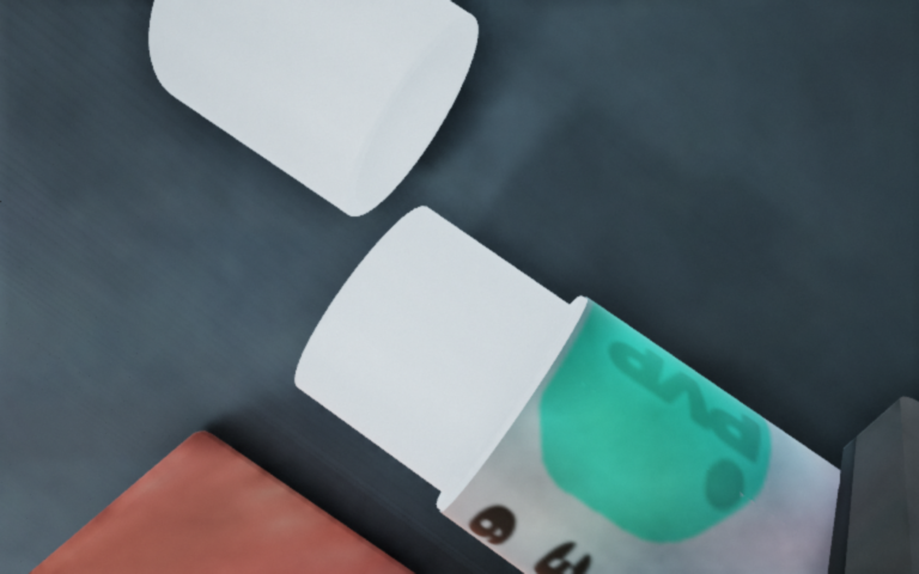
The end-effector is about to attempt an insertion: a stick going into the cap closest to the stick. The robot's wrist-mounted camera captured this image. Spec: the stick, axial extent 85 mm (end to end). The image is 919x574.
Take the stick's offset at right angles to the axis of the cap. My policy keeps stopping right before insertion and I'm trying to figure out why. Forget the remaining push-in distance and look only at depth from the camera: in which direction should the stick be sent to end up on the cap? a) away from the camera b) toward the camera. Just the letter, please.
a
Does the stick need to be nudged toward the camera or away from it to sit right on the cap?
Away from it
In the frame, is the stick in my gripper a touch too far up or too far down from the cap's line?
down
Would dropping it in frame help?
No
